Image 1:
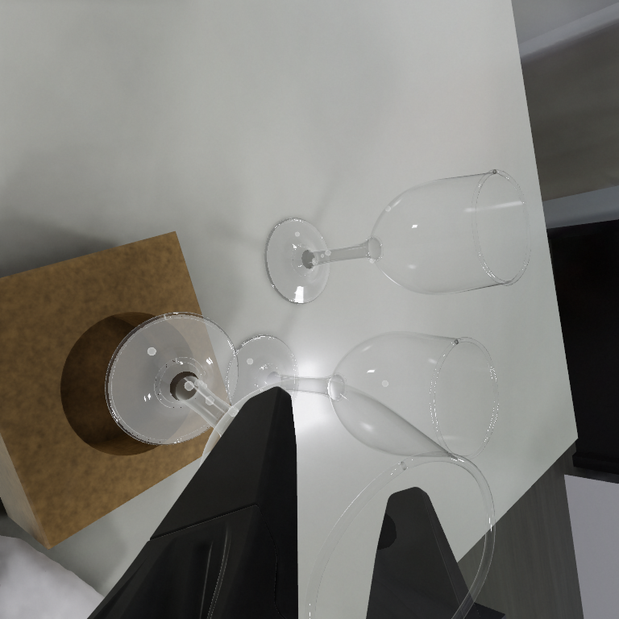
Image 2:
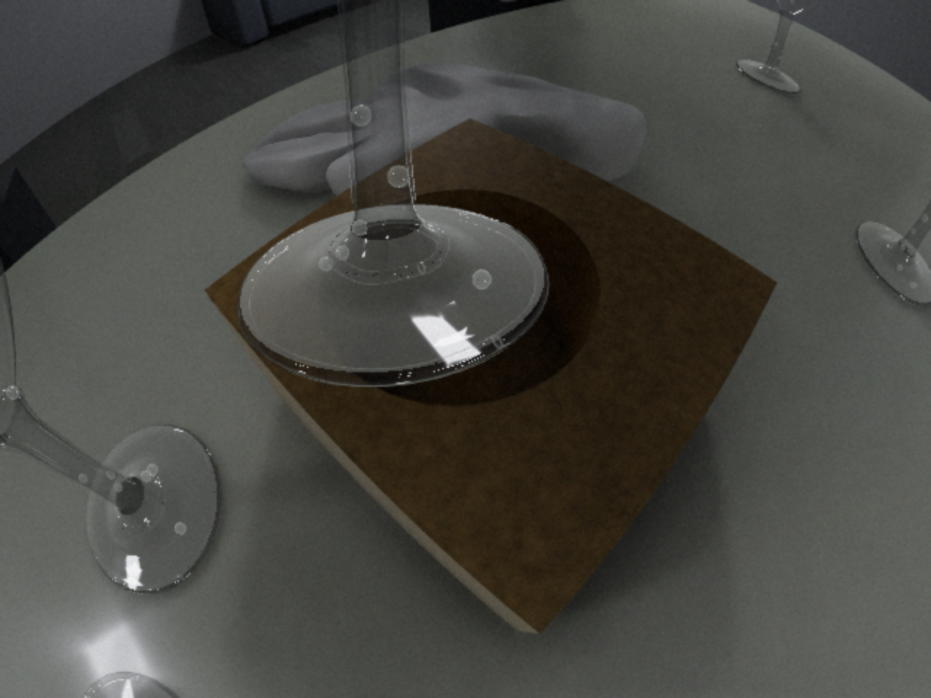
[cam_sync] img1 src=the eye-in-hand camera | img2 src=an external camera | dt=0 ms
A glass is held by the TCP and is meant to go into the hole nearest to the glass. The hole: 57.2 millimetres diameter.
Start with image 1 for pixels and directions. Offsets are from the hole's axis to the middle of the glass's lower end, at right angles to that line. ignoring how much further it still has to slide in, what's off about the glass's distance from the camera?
it's too far
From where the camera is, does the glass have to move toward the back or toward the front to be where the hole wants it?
front
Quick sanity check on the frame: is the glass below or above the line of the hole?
Above
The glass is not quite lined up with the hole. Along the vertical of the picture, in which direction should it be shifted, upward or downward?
Downward
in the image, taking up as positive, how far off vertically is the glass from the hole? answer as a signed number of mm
+3.6 mm
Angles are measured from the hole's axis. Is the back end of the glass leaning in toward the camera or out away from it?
toward
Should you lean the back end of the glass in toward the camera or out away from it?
away
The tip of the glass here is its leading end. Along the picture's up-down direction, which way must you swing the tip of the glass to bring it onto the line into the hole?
Downward
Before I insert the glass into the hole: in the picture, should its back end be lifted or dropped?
Lifted
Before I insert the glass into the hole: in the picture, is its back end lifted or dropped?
Dropped
